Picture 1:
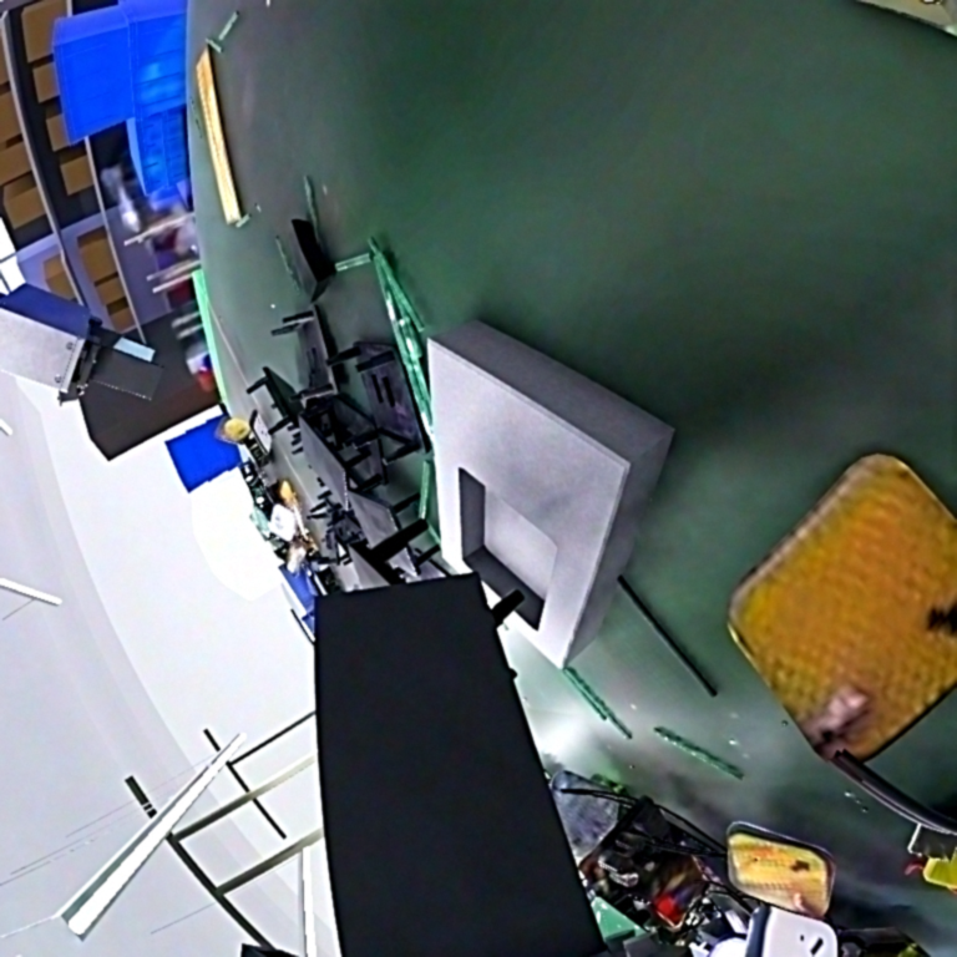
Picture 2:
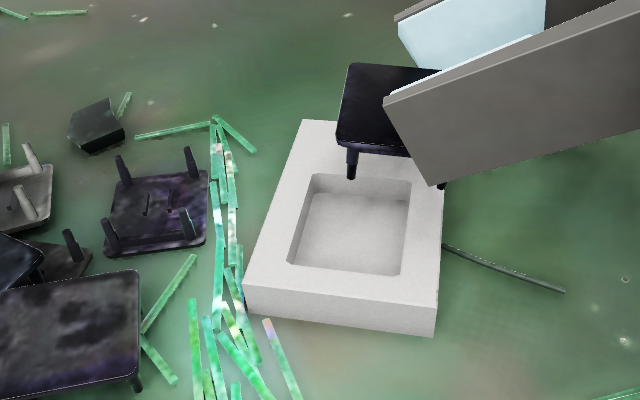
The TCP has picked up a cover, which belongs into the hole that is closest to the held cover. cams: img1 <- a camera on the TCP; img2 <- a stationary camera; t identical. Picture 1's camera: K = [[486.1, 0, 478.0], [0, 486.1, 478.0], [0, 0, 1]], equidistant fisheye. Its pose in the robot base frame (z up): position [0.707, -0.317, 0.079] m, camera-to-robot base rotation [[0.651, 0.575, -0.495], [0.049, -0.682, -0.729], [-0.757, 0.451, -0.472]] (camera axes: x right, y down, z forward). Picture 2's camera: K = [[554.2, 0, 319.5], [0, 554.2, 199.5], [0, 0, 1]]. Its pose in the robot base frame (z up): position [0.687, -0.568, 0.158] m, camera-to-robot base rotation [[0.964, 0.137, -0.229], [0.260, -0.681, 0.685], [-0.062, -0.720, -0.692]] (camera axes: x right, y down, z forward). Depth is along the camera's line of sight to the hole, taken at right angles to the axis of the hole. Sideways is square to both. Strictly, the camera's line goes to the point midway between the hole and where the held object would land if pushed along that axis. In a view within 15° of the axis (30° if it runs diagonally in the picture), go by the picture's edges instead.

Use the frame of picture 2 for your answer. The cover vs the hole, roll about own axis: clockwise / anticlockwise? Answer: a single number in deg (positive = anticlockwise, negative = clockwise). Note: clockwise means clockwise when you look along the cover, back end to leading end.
3
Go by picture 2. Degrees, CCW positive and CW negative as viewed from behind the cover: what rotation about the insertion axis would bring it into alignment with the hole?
-3°
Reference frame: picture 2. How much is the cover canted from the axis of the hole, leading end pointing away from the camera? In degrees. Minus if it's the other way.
1
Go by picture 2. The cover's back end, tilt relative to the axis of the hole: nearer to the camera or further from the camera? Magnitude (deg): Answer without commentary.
nearer, 1 deg
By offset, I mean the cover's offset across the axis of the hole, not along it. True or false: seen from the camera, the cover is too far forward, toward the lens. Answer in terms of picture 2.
False
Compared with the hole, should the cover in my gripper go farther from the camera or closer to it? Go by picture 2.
It should go closer to the camera.
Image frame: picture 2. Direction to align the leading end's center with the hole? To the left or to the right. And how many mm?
left, 15.6 mm
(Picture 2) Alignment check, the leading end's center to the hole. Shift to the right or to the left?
left
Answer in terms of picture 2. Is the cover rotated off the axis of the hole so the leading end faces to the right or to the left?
left
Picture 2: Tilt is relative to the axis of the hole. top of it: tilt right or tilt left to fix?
left
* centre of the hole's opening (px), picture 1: (500, 555)
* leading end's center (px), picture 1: (472, 603)
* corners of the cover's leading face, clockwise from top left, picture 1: (419, 514), (524, 594), (518, 677), (436, 608)
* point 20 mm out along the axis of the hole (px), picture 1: (448, 591)
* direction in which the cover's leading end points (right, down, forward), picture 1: [0.70, -0.49, 0.51]
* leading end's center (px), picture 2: (398, 146)
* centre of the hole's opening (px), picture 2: (352, 219)
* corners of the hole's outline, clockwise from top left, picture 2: (312, 172), (412, 180), (400, 277), (284, 264)
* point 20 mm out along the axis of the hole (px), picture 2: (351, 177)
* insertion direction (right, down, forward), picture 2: [0.06, 0.72, 0.69]
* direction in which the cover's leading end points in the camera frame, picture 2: [-0.01, 0.71, 0.71]
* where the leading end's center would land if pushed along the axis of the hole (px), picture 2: (396, 195)
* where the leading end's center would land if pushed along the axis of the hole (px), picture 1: (539, 553)
